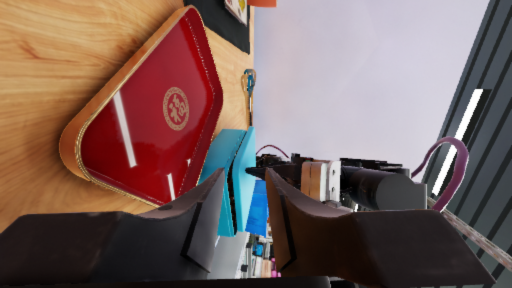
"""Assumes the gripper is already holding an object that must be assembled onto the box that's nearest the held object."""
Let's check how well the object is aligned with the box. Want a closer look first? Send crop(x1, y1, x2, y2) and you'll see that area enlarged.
crop(120, 60, 320, 260)
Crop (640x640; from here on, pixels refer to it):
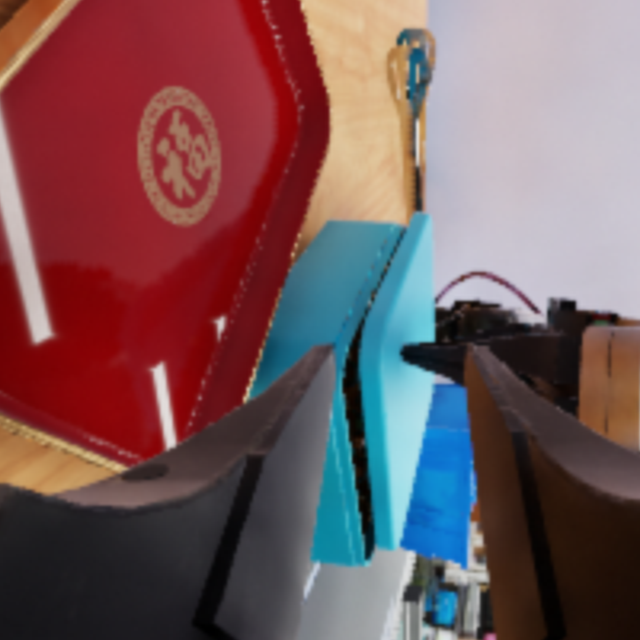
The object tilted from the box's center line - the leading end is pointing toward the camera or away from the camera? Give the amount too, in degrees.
0 degrees
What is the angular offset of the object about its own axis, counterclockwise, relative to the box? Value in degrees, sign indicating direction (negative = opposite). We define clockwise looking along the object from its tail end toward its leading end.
-2
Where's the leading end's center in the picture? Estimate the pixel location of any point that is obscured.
(399, 366)
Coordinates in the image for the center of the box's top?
(389, 382)
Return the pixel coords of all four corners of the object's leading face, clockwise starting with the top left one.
(418, 203), (422, 381), (377, 564), (356, 337)
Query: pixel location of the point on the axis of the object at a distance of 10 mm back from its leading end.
(413, 367)
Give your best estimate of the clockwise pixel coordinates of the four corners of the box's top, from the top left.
(408, 215), (415, 389), (365, 580), (337, 368)
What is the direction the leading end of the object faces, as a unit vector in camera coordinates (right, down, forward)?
[-0.99, -0.06, 0.13]
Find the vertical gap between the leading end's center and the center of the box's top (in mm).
5.1 mm
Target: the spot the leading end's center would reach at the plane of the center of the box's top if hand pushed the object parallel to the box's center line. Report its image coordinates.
(393, 366)
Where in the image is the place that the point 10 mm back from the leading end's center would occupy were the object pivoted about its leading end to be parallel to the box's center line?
(413, 368)
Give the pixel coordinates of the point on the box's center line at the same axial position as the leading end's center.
(395, 383)
